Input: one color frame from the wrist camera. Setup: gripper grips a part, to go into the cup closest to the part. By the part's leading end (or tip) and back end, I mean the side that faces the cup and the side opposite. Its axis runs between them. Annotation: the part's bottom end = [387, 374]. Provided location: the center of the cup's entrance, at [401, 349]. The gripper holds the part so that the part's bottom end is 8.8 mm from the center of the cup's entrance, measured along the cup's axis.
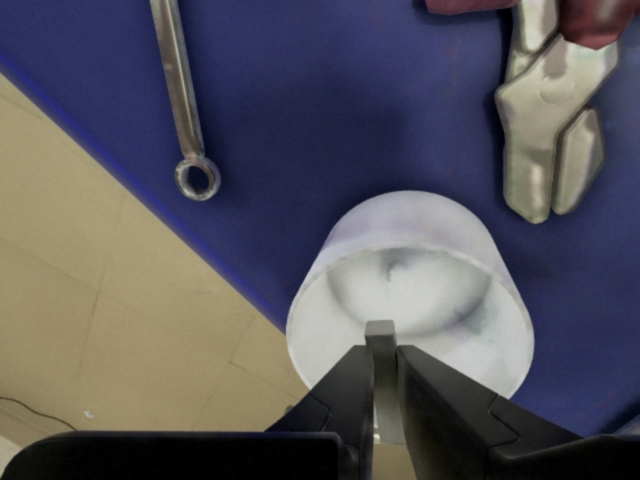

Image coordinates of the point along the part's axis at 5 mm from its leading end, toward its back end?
[386, 386]
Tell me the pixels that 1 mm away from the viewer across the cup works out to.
2.8
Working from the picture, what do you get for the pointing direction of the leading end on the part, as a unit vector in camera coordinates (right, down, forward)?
[0.19, -0.35, 0.92]
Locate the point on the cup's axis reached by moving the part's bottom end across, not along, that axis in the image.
[401, 372]
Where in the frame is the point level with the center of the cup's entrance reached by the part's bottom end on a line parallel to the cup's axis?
[388, 351]
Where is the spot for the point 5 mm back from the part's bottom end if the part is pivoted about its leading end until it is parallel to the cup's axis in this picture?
[386, 388]
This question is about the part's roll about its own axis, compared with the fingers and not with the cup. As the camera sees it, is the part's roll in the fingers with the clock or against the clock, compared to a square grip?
against the clock
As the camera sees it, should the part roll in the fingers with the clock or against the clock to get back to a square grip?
with the clock
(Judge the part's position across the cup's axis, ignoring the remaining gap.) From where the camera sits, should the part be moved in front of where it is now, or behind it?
in front
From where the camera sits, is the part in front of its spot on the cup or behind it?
behind
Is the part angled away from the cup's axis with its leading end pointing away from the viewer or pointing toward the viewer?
Away
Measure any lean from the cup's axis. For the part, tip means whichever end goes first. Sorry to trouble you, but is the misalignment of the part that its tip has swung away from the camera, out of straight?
Yes
